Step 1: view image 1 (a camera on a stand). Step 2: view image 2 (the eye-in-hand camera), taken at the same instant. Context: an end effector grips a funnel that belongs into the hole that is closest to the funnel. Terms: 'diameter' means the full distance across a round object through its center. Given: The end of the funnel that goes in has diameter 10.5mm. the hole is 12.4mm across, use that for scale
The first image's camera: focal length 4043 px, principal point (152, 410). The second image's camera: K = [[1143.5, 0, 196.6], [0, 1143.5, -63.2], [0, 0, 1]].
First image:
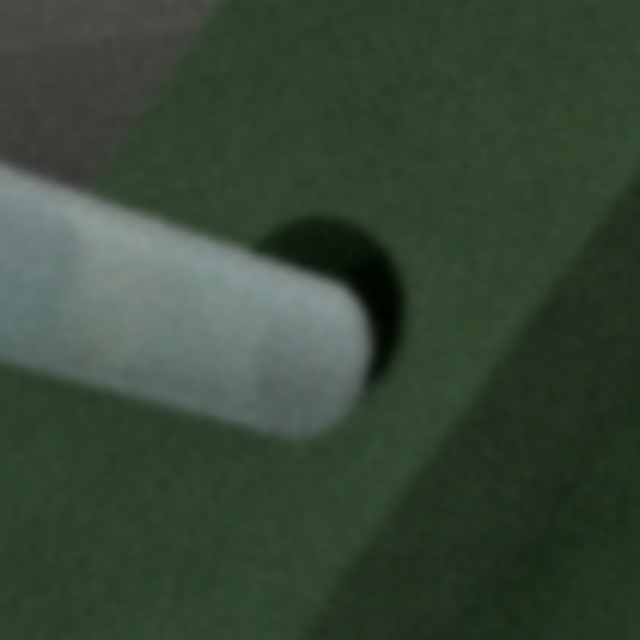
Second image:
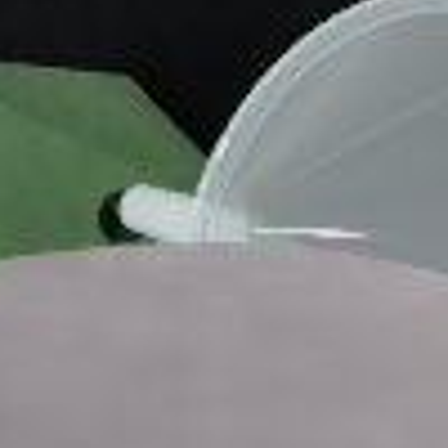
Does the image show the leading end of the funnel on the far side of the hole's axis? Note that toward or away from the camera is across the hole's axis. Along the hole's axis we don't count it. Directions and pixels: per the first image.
no
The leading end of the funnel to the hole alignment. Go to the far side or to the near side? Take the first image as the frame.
far side
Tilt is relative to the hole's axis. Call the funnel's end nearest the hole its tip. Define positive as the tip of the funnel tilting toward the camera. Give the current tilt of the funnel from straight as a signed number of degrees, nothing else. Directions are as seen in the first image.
15
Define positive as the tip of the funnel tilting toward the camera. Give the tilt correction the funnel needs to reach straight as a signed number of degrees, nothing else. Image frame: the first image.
-15
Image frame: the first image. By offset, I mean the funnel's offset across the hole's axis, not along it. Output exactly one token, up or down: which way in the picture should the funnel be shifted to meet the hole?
up
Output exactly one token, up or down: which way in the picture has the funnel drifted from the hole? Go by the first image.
down
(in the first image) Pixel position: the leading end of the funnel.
(305, 359)
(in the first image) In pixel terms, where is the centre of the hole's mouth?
(315, 312)
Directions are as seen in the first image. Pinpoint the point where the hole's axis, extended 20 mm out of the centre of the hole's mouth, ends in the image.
(166, 283)
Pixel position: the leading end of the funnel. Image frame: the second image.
(140, 207)
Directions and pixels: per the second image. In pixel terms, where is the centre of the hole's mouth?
(122, 218)
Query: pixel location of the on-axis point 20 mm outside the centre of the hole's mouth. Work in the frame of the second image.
(166, 205)
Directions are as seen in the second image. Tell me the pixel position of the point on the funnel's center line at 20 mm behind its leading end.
(180, 220)
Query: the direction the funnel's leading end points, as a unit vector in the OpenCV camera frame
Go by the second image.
[-0.46, 0.08, 0.88]
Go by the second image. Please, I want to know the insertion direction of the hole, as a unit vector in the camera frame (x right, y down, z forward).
[-0.51, 0.33, 0.79]
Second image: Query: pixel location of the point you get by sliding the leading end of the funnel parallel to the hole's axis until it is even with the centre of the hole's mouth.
(133, 209)
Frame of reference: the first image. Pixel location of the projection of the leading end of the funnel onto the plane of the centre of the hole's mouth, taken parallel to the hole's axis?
(328, 362)
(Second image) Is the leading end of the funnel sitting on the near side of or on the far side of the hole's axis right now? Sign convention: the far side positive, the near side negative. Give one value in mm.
3.2
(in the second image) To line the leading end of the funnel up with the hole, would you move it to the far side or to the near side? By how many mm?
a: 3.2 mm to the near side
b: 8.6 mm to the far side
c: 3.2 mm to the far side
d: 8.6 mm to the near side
a
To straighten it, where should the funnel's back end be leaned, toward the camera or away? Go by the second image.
It should be leaned away from the camera.
